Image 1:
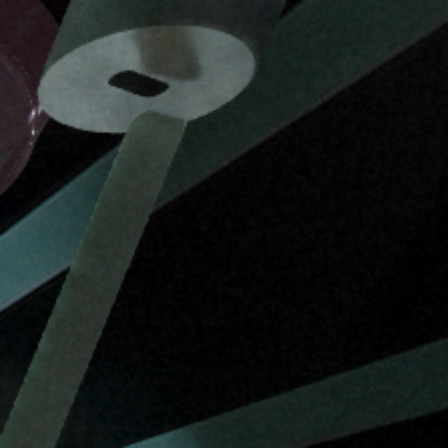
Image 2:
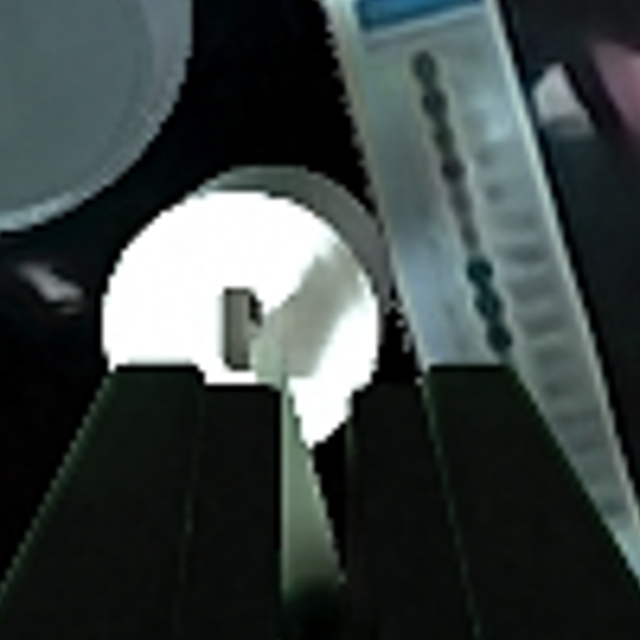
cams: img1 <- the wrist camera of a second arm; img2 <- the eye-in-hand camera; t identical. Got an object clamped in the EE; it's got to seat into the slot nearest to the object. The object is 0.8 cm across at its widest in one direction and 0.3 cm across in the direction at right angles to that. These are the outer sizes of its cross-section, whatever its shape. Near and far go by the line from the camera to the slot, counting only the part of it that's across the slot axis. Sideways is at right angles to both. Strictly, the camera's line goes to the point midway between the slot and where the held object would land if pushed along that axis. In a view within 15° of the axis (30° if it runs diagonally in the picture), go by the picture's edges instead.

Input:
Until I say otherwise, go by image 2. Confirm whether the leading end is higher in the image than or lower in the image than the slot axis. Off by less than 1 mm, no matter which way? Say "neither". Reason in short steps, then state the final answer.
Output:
Leading end at (269, 375), slot at (239, 329)
Gap along the axis ≈ 7.4 mm
Pushed straight in, it lands at (276, 361)
Its miss has a component of 30.6 px toward the bottom of the picture
Scale that way ≈ 9.23 px/mm
Offset = 30.6 / 9.23 = 3.3 mm
So: lower

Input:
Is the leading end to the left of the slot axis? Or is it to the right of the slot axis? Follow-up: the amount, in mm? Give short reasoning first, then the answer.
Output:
Leading end at (269, 375), slot at (239, 329)
Gap along the axis ≈ 7.4 mm
Pushed straight in, it lands at (276, 361)
Its miss has a component of 36.7 px to the right
Scale that way ≈ 9.38 px/mm
Offset = 36.7 / 9.38 = 3.9 mm
So: 3.9 mm right

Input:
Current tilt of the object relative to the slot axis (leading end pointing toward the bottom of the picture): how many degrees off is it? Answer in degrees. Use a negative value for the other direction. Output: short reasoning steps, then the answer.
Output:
Leading end at (269, 375)
50 mm back along its center line: (283, 449)
If it were straight, that would be at (201, 507)
The difference has a component of 59.4 px toward the top of the picture
At about 13.11 px/mm, that's 59.4 / 13.11 = 4.5 mm
Its rear end leans asin(4.5 / 50) = 5° that way, so its leading end points toward the bottom of the picture
So: +5

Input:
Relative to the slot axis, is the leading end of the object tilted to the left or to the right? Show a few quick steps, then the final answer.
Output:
Leading end at (269, 375)
50 mm back along its center line: (283, 449)
If it were straight, that would be at (201, 507)
The difference has a component of 80.3 px to the right
At about 13.5 px/mm, that's 80.3 / 13.5 = 5.9 mm
Its rear end leans asin(5.9 / 50) = 7° that way, so its leading end points to the left
So: left

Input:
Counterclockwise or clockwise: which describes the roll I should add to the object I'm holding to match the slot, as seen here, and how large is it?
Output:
Clockwise, 10°.

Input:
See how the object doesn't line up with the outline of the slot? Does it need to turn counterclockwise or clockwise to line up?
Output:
clockwise

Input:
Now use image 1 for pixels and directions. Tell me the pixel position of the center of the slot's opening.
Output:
(138, 84)

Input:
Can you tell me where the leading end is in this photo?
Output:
(159, 121)

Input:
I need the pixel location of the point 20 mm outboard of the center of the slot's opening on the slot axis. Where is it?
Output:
(92, 196)

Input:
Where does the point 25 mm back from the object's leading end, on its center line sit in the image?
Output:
(105, 252)

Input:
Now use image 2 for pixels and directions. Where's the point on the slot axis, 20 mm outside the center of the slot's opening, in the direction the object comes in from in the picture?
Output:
(215, 365)

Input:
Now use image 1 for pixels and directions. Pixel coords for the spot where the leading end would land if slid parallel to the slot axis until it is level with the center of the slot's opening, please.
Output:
(177, 77)

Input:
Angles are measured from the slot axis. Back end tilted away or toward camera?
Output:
toward
